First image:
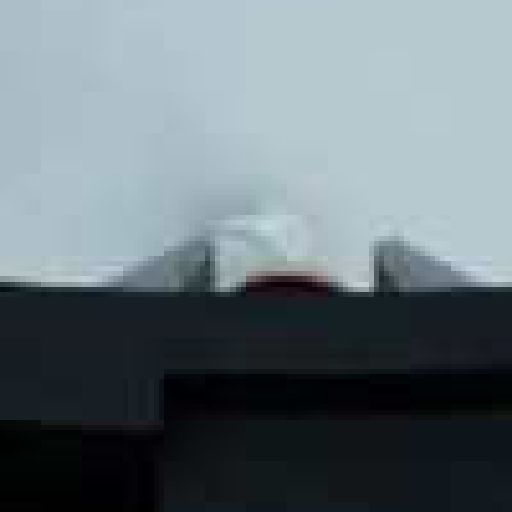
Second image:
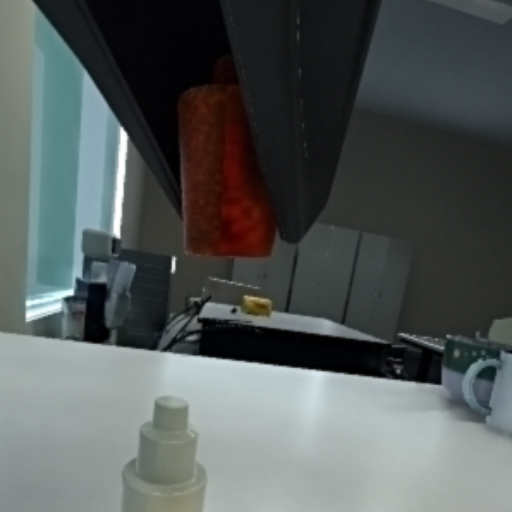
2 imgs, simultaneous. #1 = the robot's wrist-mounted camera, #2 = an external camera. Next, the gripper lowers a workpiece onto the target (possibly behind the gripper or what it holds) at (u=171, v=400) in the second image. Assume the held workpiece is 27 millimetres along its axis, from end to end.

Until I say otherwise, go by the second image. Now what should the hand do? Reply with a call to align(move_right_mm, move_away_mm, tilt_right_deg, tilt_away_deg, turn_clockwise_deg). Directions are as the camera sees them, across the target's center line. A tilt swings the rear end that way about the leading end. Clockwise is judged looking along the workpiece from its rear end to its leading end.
align(-7.0, 7.2, 7, 4, 0)
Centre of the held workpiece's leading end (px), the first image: (294, 316)
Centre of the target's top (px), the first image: (222, 288)
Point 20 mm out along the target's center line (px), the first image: (212, 301)
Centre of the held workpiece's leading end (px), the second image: (229, 255)
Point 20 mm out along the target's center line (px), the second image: (183, 300)
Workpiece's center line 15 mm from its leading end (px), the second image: (230, 156)
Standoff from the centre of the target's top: 29 mm
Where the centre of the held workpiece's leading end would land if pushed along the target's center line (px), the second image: (207, 417)
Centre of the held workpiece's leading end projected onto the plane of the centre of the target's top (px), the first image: (297, 295)
